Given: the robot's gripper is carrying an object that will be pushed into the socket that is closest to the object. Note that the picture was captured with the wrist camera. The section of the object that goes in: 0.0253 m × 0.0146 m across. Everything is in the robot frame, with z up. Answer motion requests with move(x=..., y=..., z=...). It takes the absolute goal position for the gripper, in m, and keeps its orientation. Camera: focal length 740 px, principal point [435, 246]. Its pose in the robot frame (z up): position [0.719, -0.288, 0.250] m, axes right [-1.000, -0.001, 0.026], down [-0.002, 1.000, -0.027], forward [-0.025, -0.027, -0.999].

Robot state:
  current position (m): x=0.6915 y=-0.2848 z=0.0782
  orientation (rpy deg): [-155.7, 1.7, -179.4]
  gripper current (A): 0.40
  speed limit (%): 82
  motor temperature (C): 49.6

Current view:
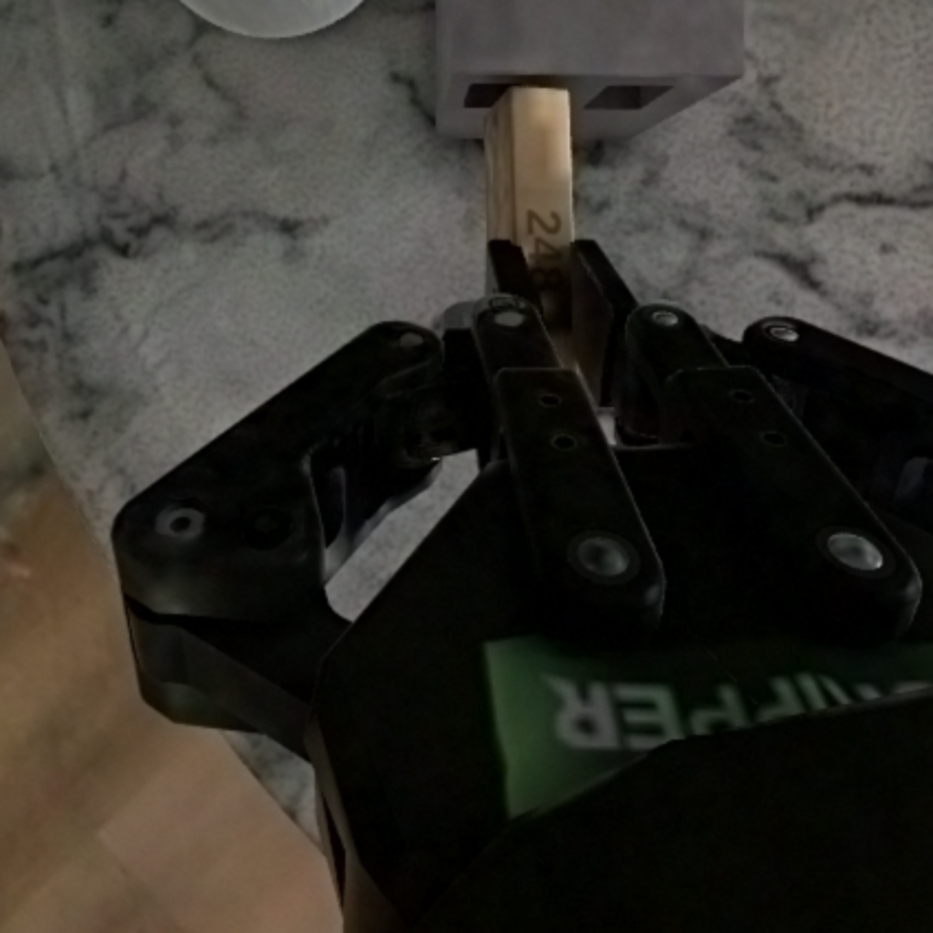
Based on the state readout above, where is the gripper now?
x=0.6915 y=-0.2848 z=0.0782
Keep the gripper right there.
move(x=0.6915, y=-0.2848, z=0.0782)
